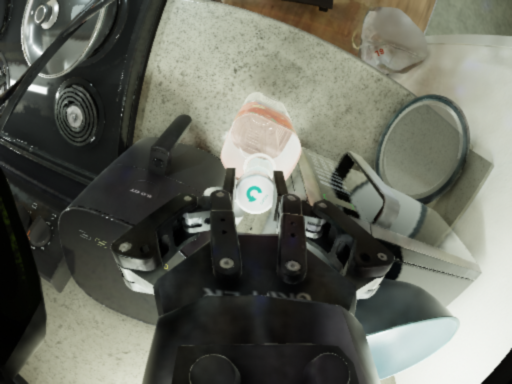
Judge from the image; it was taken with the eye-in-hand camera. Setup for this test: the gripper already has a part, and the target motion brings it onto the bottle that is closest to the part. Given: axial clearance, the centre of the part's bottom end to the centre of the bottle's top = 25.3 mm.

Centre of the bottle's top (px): (257, 177)
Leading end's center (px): (254, 188)
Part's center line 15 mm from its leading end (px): (255, 192)
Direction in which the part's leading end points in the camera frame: [-0.04, -0.20, 0.98]
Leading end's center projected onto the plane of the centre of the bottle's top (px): (256, 174)
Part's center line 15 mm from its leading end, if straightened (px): (254, 198)
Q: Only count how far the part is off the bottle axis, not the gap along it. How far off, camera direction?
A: 3 mm too close to the camera.
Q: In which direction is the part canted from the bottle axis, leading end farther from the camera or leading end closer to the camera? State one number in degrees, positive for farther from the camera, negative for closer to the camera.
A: +19
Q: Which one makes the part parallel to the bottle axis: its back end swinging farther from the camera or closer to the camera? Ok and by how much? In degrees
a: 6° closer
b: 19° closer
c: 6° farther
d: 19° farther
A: d
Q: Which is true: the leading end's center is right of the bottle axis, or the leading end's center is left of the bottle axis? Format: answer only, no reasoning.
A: Left
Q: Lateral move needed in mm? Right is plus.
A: 2 mm
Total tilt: 20°
